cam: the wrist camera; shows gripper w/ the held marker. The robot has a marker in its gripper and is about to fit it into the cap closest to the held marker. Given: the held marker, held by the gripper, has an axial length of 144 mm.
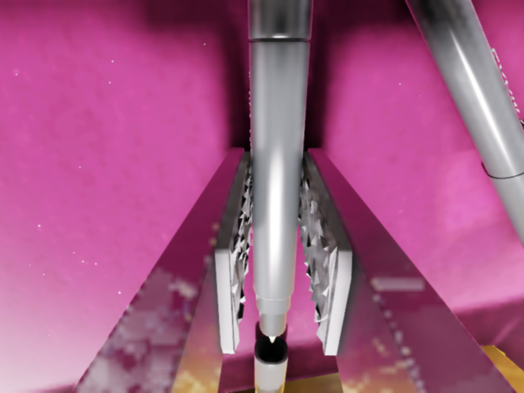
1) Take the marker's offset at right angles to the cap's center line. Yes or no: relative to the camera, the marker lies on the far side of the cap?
Yes
